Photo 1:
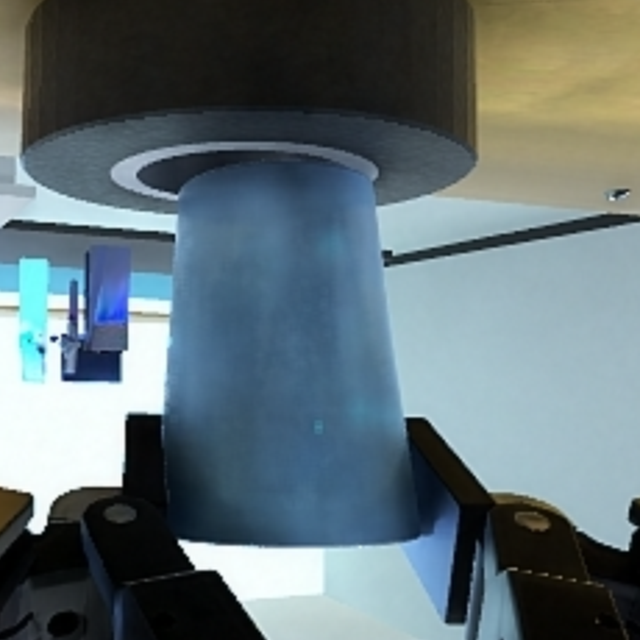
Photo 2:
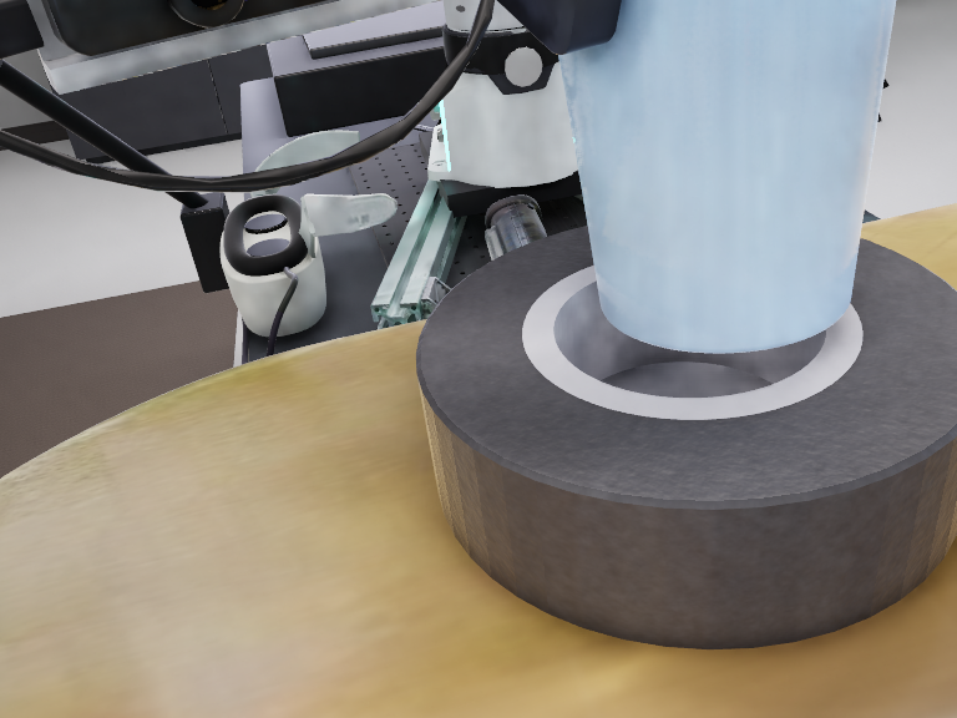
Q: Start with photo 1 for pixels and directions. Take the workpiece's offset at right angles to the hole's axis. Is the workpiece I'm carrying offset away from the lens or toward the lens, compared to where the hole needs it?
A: It's offset away from the lens.
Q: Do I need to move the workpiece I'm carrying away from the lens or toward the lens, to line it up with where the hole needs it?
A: I need to move it toward the lens.
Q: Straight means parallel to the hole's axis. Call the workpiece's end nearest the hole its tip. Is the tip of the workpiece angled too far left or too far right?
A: Too far left
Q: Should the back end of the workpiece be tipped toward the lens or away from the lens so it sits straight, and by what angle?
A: Away from the lens, 4°
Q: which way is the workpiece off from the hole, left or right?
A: right
